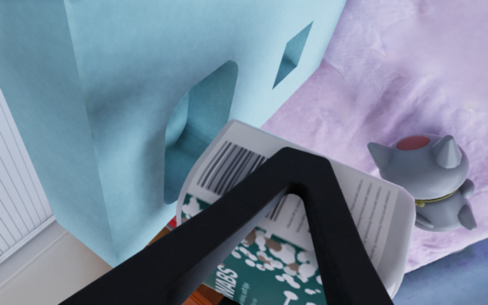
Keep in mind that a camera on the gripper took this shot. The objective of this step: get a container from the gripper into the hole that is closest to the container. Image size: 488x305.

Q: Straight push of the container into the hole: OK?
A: Not yet. Swing the container's tail end 9° toward the bottom of the picture, pivoting on its leading end. Move the container 17.5 mm toward the top of the picture and 4.5 mm to the far side. Then slide it straight in.
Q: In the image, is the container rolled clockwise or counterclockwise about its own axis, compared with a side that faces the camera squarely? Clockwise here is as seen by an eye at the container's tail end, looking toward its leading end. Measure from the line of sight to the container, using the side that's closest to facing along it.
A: Clockwise
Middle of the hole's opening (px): (200, 138)
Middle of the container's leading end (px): (208, 200)
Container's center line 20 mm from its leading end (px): (258, 223)
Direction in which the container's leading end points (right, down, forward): [-0.89, -0.39, 0.23]
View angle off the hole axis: 69°
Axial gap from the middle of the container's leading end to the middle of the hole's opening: 18.2 mm
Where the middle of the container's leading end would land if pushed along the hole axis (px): (170, 173)
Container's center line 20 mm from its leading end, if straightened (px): (254, 231)
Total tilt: 9°
